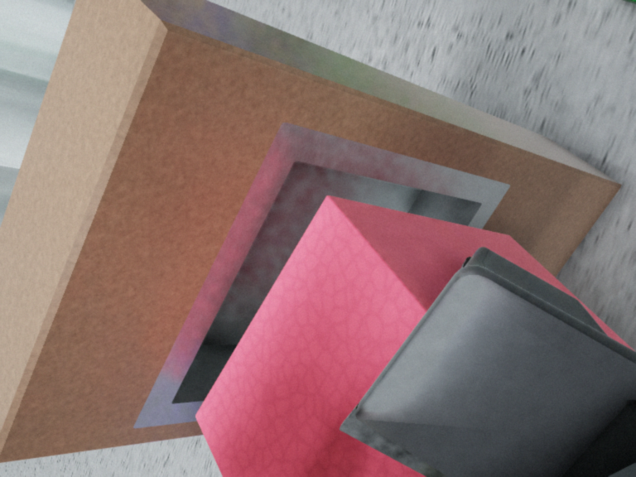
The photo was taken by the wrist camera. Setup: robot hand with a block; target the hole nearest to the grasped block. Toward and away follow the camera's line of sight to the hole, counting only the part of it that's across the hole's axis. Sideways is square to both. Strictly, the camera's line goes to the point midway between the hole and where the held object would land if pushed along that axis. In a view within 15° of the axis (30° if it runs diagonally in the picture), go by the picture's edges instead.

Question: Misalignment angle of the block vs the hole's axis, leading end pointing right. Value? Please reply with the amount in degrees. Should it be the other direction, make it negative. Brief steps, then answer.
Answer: Leading end at (360, 320)
10 mm back along its center line: (384, 351)
If it were straight, that would be at (386, 350)
The difference has a component of 3.1 px left
At about 4.61 px/mm, that's 3.1 / 4.61 = 0.7 mm
Its back end leans asin(0.7 / 10) = 4° that way, so its leading end points right
So: +4

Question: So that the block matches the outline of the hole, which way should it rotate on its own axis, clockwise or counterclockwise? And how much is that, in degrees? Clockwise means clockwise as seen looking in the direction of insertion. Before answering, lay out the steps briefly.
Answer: Across its leading end, its midline runs from (299, 408) to (431, 217)
Matched to the hole, that would run from (300, 408) to (430, 216)
So it's rolled about 0°
So: 0°
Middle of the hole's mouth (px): (337, 296)
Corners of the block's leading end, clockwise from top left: (326, 193), (509, 234), (382, 402), (193, 415)
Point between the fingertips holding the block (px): (425, 391)
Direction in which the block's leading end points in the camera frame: [-0.47, -0.61, 0.64]

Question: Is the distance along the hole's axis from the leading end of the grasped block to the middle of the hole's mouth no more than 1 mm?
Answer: No
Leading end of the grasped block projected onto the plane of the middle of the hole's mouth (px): (338, 294)
